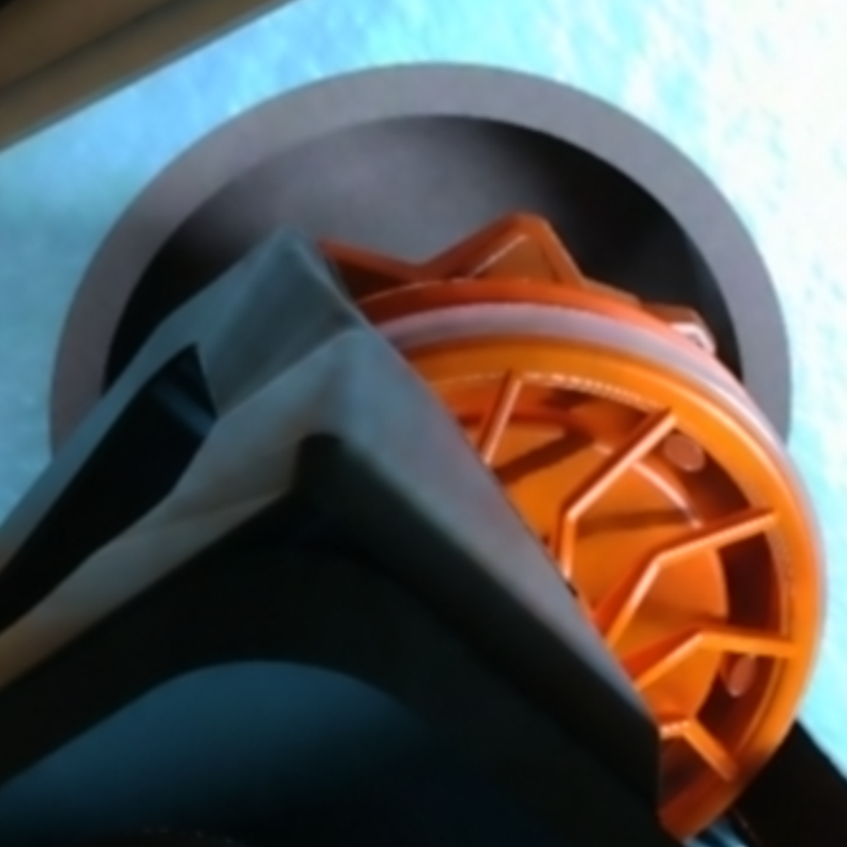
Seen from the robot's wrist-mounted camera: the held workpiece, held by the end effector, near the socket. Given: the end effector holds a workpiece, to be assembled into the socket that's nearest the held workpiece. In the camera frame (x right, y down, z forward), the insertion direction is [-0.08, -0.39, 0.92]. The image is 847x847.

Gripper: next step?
Swing the workpiece's back end 4° toward the viewer, pivoting on its leading end. Move the workpiece 3 mm toward the viewer. Then slide it straight in.

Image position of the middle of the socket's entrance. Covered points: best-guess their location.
(425,430)

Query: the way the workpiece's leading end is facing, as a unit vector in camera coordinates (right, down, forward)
[-0.12, -0.45, 0.88]

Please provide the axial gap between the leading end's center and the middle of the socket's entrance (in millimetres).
7

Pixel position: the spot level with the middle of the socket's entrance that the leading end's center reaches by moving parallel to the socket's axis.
(434,458)
